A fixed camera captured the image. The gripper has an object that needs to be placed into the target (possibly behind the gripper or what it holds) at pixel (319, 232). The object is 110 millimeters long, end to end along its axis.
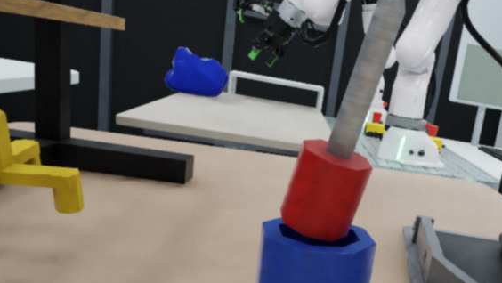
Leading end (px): [313, 223]
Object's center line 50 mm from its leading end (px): [377, 44]
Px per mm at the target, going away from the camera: 1.1
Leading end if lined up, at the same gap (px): [320, 222]
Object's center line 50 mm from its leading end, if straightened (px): [339, 32]
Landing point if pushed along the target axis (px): [311, 233]
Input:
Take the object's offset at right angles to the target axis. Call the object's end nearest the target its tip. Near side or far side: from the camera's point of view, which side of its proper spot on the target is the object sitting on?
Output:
Near side
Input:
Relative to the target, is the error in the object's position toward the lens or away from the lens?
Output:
Toward the lens
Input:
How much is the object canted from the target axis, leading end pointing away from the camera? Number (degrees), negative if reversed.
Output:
7.1
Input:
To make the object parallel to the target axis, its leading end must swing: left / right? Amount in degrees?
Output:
Right, 10.9 degrees
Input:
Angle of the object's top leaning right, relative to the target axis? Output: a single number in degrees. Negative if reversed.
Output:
10.9
